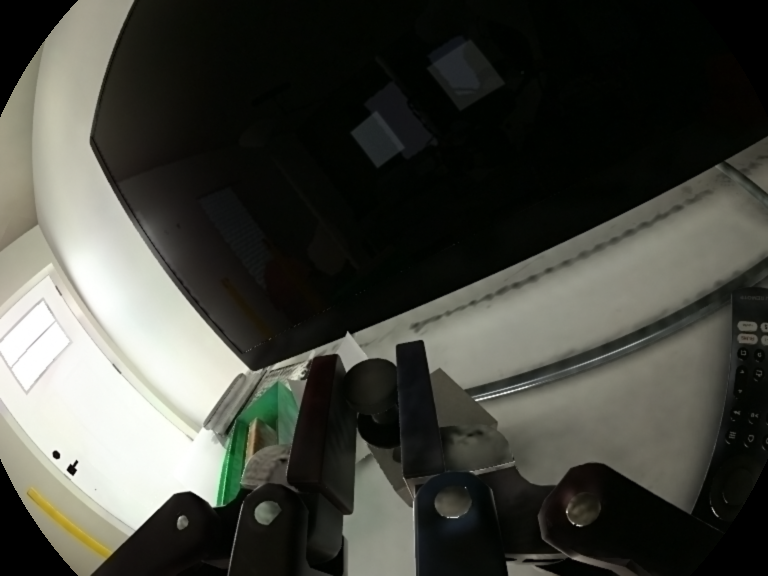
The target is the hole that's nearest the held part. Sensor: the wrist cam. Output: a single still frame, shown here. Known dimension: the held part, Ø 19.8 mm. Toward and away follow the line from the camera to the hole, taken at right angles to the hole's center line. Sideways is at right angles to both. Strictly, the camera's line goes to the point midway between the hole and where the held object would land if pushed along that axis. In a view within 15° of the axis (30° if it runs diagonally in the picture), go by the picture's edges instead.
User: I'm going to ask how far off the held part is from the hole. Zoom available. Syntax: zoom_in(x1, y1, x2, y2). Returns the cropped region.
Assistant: zoom_in(290, 300, 510, 520)
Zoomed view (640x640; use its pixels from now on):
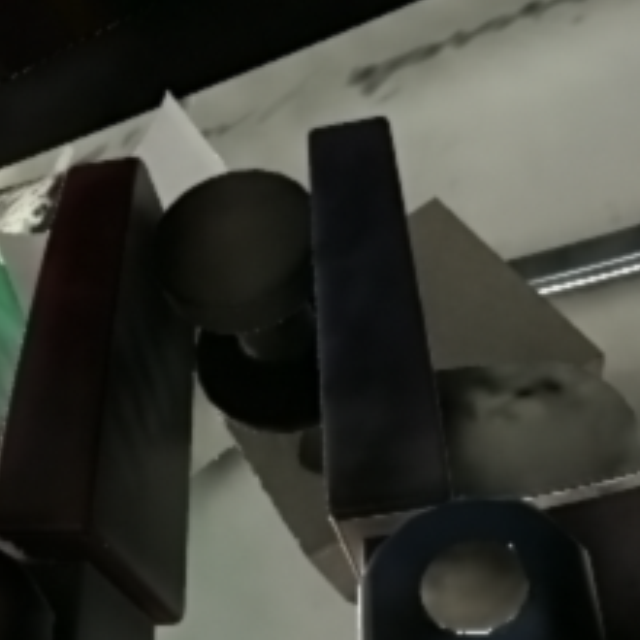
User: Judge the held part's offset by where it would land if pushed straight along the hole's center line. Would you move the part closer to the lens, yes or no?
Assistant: No
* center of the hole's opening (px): (348, 411)
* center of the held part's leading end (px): (290, 355)
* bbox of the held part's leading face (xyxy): [200, 281, 382, 436]
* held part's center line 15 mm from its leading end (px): (252, 276)
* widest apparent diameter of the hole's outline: 148 px
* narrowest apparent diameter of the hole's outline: 125 px
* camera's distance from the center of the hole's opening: 12.8 cm
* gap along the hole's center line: 35.1 mm
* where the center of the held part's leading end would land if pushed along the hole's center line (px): (353, 472)
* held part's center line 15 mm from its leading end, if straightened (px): (250, 277)
